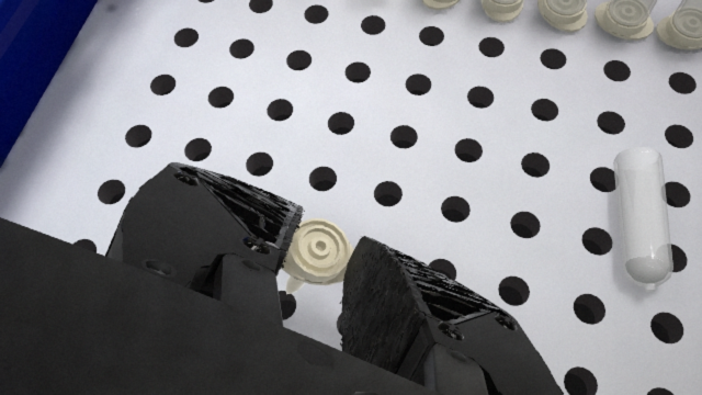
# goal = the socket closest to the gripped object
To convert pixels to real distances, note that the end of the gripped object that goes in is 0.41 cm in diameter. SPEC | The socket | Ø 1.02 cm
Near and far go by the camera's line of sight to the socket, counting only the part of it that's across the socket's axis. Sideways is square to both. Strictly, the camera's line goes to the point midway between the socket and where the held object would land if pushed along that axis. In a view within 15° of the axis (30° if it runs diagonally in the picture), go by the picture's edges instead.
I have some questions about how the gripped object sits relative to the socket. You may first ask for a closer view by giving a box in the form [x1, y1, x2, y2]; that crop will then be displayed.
[220, 230, 340, 350]
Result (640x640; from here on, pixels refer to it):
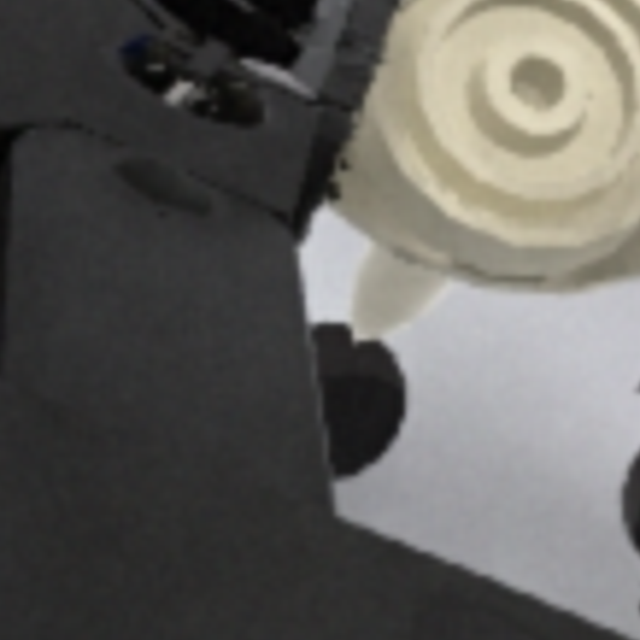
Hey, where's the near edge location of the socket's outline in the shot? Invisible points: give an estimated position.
[358, 474]
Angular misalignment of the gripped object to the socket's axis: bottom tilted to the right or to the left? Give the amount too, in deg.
20° left
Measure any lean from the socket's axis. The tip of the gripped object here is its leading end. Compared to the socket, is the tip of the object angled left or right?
Left.
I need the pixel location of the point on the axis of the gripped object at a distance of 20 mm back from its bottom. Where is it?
[441, 218]
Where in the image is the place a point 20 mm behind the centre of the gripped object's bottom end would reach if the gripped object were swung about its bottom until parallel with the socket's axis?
[306, 231]
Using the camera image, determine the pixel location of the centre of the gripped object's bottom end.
[354, 341]
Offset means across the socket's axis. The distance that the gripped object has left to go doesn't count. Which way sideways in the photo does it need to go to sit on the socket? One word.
left
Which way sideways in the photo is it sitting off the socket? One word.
right
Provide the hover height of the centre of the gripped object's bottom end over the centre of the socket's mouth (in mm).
12
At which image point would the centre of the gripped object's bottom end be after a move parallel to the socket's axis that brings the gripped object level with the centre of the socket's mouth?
[378, 396]
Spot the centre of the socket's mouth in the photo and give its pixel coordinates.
[324, 401]
